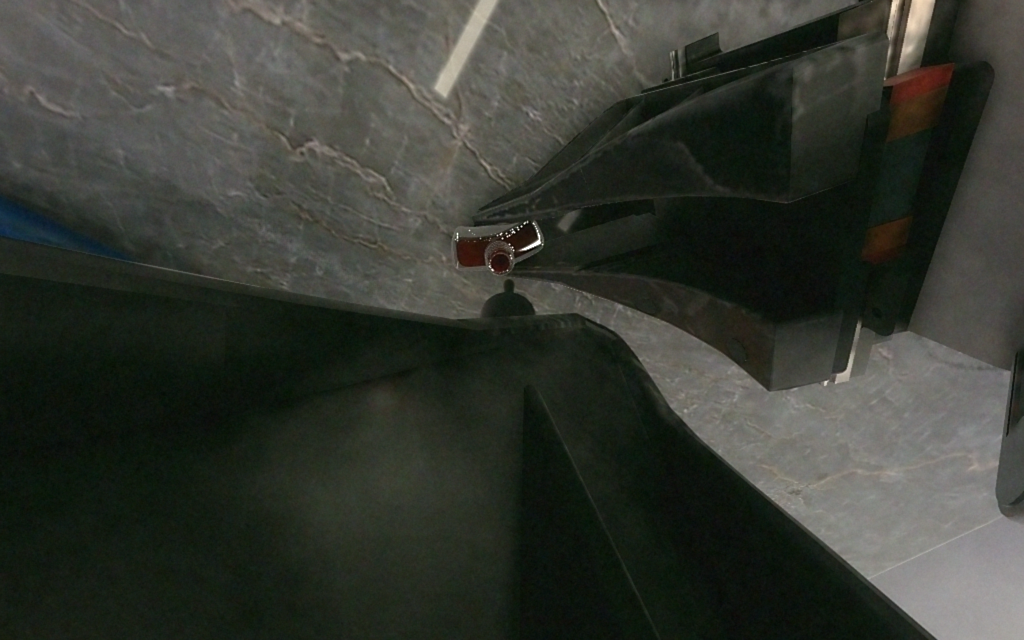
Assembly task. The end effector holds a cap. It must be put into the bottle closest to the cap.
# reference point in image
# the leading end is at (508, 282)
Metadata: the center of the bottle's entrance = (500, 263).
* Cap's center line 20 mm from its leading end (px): (507, 309)
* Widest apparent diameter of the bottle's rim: 19 px
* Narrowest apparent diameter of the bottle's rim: 18 px
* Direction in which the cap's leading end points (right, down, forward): [0.01, -0.48, 0.88]
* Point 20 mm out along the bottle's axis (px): (503, 282)
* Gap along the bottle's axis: 21.0 mm
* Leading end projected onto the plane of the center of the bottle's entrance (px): (504, 262)
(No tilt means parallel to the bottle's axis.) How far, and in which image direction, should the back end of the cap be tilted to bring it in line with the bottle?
5° to the right
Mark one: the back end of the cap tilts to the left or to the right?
left
